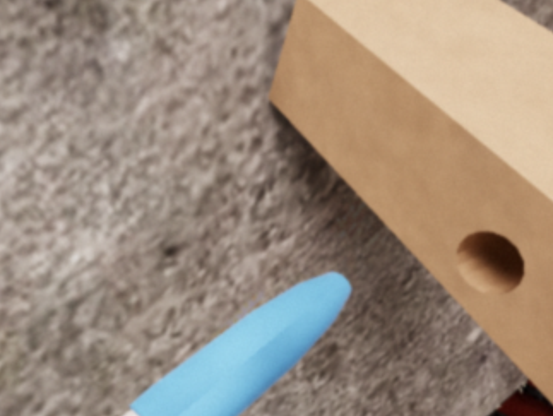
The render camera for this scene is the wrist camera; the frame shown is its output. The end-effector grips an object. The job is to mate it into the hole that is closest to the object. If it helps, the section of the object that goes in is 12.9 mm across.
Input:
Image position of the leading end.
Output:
(342, 281)

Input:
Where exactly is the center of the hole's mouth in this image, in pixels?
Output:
(487, 263)

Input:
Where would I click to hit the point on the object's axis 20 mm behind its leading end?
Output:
(271, 338)

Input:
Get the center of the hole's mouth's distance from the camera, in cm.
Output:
11.9 cm

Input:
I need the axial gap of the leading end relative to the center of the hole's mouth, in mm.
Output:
35

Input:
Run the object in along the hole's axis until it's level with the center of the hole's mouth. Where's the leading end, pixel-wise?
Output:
(466, 230)

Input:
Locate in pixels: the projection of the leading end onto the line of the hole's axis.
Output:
(363, 319)

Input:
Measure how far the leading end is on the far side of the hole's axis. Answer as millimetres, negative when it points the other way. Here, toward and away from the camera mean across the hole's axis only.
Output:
0

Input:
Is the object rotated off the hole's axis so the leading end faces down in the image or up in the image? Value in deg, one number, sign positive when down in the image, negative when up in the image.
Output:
-14

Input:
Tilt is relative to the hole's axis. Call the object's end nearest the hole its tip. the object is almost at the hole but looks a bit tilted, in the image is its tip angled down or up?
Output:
its tip is angled up.
